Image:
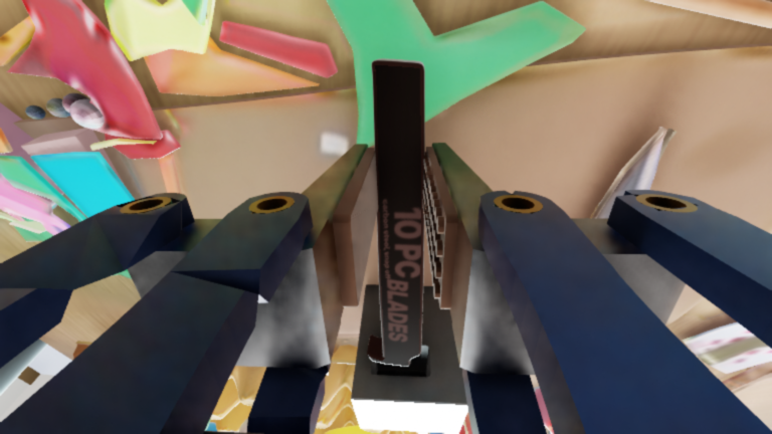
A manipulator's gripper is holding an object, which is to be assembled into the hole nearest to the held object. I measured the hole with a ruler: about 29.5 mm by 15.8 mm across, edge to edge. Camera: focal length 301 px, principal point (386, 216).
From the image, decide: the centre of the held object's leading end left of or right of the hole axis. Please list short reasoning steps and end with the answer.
Leading end at (395, 355), hole at (400, 359)
Gap along the axis ≈ 3.9 mm
Pushed straight in, it lands at (395, 359)
Its miss has a component of 5.6 px left
Scale that way ≈ 1.97 px/mm
Offset = 5.6 / 1.97 = 2.8 mm
So: left
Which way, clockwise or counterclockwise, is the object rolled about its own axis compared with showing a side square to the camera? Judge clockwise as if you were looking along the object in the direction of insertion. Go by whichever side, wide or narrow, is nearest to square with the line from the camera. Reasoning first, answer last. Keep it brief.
Across its leading end, its midline runs from (380, 354) to (410, 357)
Square to the camera, that would run from (379, 355) to (410, 355)
So it's rolled about 5° clockwise
So: clockwise
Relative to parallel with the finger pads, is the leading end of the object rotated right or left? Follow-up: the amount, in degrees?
0 deg
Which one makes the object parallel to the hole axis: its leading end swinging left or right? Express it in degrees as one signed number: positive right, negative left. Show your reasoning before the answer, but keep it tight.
Leading end at (395, 355)
50 mm back along its center line: (393, 279)
If it were straight, that would be at (392, 297)
The difference has a component of 1.6 px right
At about 2.47 px/mm, that's 1.6 / 2.47 = 0.6 mm
Its back end leans asin(0.6 / 50) = 1° that way, so its leading end points left
So: 1
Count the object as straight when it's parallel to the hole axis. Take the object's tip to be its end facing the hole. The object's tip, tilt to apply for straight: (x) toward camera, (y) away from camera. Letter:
y
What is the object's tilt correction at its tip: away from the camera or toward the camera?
The tip needs 11° away from the camera.
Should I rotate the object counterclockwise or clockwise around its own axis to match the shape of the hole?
counterclockwise
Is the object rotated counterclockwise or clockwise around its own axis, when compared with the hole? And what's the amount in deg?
clockwise, 2 deg
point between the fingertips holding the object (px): (399, 178)
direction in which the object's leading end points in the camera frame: [0.03, 0.87, 0.50]
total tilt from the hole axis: 11 deg
